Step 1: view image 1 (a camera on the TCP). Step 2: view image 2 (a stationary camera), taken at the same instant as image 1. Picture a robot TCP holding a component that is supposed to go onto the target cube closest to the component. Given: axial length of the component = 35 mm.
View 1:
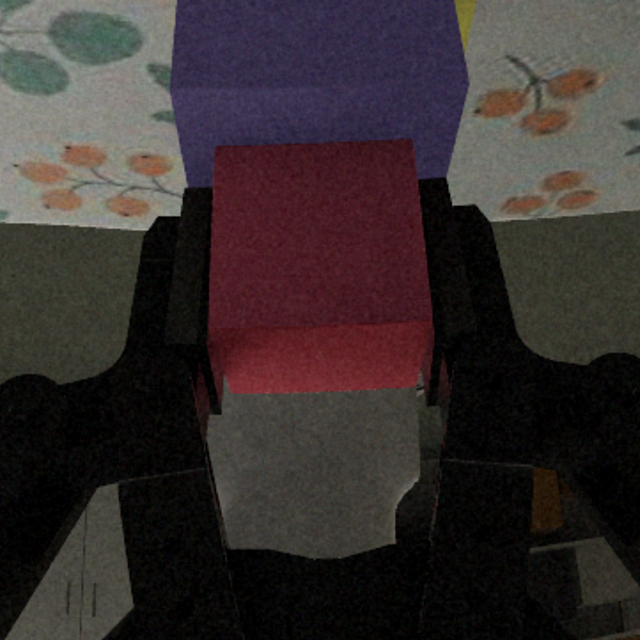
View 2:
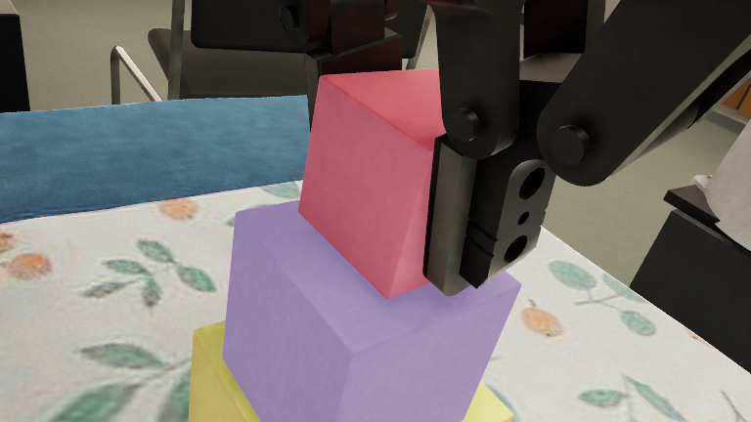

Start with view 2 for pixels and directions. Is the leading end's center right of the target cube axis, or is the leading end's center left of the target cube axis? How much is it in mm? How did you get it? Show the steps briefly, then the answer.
Leading end at [396, 235], target cube at [378, 247]
Gap along the axis ≈ 2.6 mm
Pushed straight on, it lands at [393, 244]
Its miss has a component of 14.2 px right
Scale that way ≈ 4.17 px/mm
Offset = 14.2 / 4.17 = 3.4 mm
Final answer: Right, 3.4 mm

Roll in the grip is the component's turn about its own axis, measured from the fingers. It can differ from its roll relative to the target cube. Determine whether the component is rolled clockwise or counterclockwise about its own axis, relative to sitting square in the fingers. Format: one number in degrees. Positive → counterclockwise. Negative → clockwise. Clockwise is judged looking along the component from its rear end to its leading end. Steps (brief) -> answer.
Across its leading end, its midline runs from [353, 199] to [445, 278]
Square in the fingers, that would run from [353, 199] to [445, 278]
So it's rolled about 0°
Final answer: 0

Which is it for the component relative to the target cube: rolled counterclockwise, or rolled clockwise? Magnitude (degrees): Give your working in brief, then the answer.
Across its leading end, its midline runs from [353, 199] to [445, 278]
Matched to the target cube, that would run from [355, 198] to [443, 279]
So it's rolled about 2° counterclockwise
Final answer: Counterclockwise, 2°
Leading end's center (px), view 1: [315, 191]
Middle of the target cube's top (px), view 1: [318, 167]
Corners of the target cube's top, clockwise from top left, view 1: [167, 89], [471, 82], [436, 224], [194, 230]
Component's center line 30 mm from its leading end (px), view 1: [321, 338]
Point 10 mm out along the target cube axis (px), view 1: [320, 214]
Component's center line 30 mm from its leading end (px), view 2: [427, 121]
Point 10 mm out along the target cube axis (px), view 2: [387, 212]
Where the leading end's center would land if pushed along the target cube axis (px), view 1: [315, 179]

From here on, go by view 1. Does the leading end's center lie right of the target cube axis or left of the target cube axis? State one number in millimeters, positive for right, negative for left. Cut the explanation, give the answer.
-0.7

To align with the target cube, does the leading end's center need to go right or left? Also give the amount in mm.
Right, 0.7 mm
